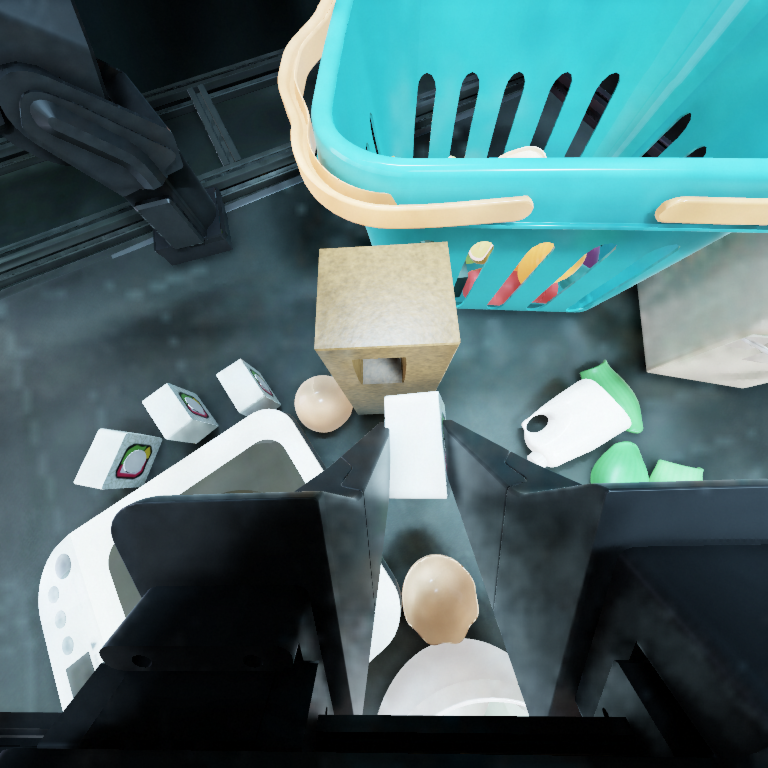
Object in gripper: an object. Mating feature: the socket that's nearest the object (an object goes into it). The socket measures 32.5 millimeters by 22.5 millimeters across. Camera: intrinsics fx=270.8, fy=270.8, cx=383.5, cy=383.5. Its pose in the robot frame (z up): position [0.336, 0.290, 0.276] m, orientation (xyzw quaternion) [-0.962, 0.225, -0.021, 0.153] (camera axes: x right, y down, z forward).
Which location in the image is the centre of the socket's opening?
(380, 372)
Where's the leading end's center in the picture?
(417, 400)
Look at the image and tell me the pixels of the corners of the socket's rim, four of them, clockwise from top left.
(350, 359), (407, 357), (404, 382), (360, 384)
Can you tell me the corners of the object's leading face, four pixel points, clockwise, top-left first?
(383, 395), (437, 389), (444, 404), (401, 408)
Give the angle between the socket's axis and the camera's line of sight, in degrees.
70
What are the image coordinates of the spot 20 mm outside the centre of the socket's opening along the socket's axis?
(382, 416)
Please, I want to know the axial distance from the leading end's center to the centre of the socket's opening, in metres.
0.0148
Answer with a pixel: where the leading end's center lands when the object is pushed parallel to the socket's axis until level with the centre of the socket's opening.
(414, 367)
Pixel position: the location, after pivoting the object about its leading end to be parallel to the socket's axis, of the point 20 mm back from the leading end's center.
(420, 449)
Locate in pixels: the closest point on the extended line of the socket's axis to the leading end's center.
(381, 404)
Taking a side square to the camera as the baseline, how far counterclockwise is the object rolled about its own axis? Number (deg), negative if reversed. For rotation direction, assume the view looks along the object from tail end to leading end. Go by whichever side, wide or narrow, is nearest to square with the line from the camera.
9
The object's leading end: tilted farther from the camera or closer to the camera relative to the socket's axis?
Closer
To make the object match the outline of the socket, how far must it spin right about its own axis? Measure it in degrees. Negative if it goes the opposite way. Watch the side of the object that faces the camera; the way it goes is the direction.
14
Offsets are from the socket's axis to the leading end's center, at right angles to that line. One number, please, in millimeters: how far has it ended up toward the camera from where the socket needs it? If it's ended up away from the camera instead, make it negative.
+4.7 mm
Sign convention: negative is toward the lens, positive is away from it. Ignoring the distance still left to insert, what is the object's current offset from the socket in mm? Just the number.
-4.7
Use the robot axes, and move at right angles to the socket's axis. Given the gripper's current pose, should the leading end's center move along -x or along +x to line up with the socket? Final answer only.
-x
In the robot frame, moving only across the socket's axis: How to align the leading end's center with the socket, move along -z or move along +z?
-z
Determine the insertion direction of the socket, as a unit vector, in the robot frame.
[0.41, 0.91, 0.00]
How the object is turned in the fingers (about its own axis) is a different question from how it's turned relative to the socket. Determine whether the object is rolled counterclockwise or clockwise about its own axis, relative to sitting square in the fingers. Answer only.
Counterclockwise
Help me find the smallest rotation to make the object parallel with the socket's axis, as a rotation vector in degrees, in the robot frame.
[-2, 1, 0]
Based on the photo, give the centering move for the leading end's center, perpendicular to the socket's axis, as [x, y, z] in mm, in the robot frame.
[-13.6, 6.1, -5.2]
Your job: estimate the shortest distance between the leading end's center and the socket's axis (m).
0.0158
